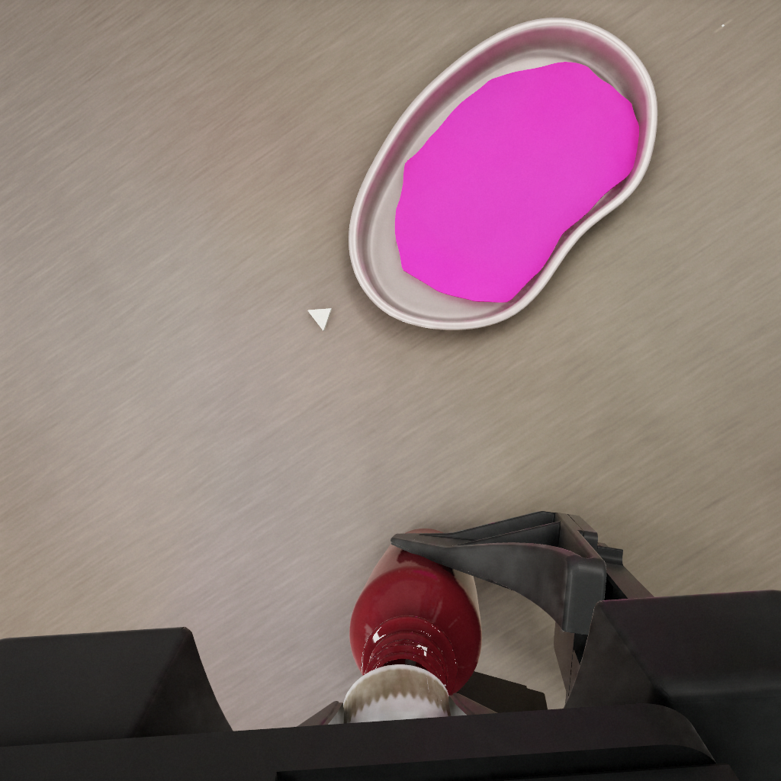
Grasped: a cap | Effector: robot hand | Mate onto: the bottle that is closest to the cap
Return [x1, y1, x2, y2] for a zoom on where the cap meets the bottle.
[250, 521, 510, 781]
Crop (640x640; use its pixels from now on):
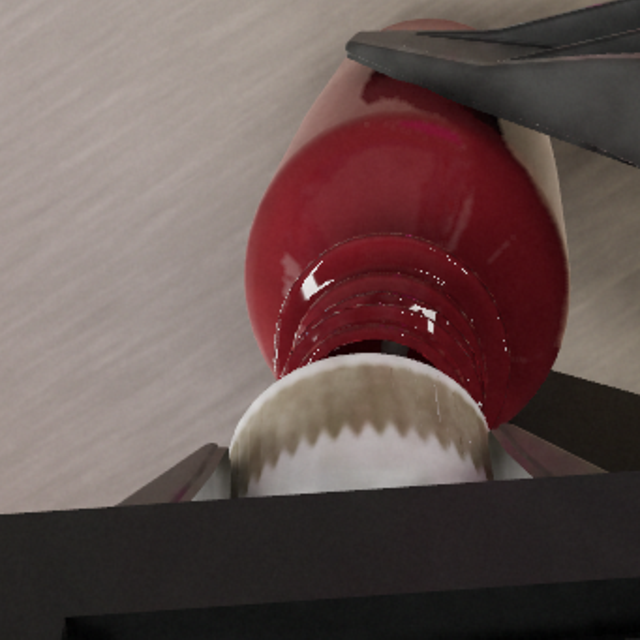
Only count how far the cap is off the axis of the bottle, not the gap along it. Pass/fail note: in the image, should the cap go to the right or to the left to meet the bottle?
To the right
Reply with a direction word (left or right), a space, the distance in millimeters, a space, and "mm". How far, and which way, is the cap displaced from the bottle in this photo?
left 1.2 mm
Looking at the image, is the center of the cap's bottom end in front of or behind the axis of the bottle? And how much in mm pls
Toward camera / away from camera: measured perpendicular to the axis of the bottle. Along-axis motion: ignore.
4.3 mm in front
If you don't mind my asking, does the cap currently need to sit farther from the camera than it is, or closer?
farther
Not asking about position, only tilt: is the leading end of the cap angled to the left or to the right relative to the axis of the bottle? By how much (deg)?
13° left
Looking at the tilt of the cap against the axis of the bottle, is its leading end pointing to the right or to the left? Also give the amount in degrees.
13° left
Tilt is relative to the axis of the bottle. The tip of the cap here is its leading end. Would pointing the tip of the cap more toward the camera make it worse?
Yes
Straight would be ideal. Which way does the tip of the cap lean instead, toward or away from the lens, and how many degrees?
Toward the lens, 17°
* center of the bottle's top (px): (377,427)
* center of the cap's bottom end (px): (360,462)
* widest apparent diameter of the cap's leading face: 267 px
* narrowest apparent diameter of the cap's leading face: 215 px
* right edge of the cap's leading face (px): (490,473)
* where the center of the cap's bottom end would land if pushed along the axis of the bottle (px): (375,390)
